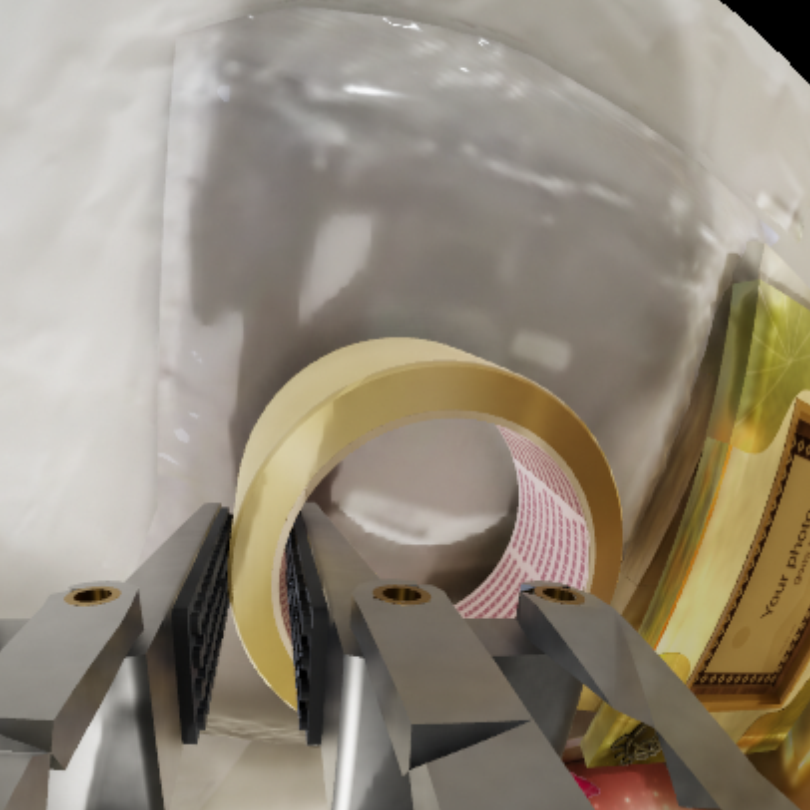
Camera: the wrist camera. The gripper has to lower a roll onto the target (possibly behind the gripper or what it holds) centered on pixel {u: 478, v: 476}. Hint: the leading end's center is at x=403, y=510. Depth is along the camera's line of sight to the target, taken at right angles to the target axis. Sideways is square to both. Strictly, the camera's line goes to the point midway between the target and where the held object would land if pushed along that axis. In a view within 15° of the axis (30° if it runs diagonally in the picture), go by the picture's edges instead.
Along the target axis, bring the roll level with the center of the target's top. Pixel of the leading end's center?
x=395, y=498

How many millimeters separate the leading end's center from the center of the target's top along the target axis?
8.7 mm

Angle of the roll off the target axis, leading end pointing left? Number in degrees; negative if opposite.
-0.1

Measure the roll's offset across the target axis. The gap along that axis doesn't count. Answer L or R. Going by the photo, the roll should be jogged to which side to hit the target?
R

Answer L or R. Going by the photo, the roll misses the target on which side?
L

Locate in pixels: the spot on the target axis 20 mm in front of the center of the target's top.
x=506, y=502

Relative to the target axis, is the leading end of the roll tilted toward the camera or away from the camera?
Away

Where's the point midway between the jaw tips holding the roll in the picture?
x=259, y=547
